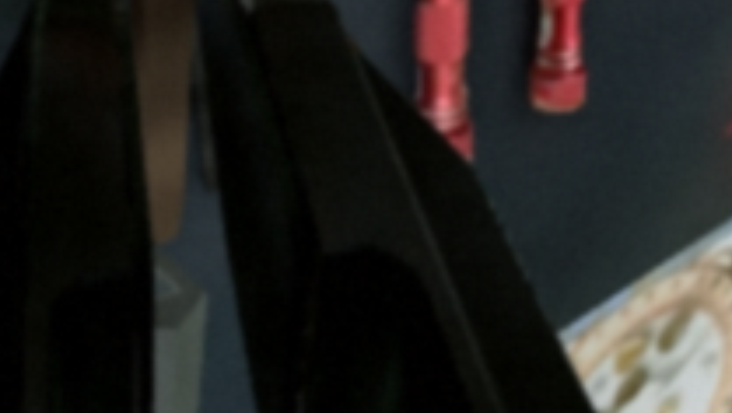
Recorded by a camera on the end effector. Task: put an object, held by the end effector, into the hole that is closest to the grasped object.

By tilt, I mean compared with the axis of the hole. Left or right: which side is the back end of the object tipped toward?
Left
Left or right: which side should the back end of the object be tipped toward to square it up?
Right
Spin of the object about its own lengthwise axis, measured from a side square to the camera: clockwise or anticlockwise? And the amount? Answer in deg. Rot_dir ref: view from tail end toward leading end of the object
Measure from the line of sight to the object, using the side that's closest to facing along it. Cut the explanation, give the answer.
34 degrees anticlockwise
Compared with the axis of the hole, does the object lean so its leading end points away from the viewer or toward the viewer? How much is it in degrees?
12 degrees away
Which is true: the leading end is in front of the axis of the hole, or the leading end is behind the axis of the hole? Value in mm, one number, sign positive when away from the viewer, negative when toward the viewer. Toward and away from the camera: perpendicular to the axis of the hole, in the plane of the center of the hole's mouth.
-2.7
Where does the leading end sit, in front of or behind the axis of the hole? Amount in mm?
2.7 mm in front
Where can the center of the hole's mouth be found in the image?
x=139, y=289
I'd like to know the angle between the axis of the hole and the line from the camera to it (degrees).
54
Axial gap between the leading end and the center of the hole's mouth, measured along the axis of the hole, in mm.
10.7 mm
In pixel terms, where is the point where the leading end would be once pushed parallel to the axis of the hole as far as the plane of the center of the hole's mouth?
x=157, y=303
